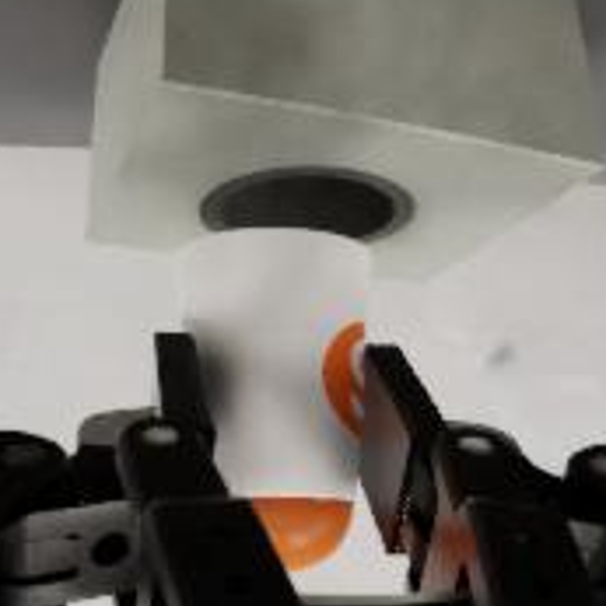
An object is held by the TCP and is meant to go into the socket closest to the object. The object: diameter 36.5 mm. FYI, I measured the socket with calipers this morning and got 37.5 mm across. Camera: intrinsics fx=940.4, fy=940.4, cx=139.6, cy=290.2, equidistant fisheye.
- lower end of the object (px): (274, 258)
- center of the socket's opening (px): (307, 213)
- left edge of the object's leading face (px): (176, 258)
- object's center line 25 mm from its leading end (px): (272, 392)
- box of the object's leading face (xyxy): [176, 227, 372, 284]
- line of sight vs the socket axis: 67 degrees
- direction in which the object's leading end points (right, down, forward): [0.04, -0.97, 0.25]
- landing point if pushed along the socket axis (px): (273, 174)
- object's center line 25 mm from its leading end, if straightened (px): (273, 390)
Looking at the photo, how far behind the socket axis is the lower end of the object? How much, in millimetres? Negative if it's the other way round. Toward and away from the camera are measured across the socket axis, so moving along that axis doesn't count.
-19.6
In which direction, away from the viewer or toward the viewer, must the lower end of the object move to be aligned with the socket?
away
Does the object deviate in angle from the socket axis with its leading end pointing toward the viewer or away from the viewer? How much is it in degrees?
4 degrees toward
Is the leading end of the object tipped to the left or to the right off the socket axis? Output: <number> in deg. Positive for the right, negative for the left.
1
